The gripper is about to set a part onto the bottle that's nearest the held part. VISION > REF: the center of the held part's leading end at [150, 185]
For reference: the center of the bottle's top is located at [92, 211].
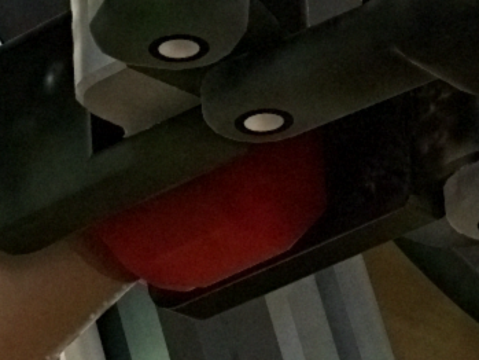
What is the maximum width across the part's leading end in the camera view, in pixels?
223 px
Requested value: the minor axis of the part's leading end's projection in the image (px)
133 px
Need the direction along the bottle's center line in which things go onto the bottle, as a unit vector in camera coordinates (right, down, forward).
[-0.70, 0.51, 0.49]
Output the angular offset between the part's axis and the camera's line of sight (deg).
52.6°
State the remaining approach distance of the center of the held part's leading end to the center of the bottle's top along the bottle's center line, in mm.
6 mm
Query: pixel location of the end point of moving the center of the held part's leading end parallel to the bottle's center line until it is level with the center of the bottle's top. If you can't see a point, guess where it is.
[108, 216]
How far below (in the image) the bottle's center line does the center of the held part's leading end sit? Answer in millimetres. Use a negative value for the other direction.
1
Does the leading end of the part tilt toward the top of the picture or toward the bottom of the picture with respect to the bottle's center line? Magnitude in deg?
Up, 8.7°
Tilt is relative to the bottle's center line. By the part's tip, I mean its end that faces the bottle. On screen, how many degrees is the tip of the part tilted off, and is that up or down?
8.7°, up
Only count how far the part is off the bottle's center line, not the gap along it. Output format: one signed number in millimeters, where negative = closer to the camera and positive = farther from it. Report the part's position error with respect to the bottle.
2
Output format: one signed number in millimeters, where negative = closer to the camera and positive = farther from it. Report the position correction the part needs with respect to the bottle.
-2
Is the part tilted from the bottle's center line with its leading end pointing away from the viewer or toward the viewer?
Away
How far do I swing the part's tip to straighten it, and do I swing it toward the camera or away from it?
10.8°, toward the camera
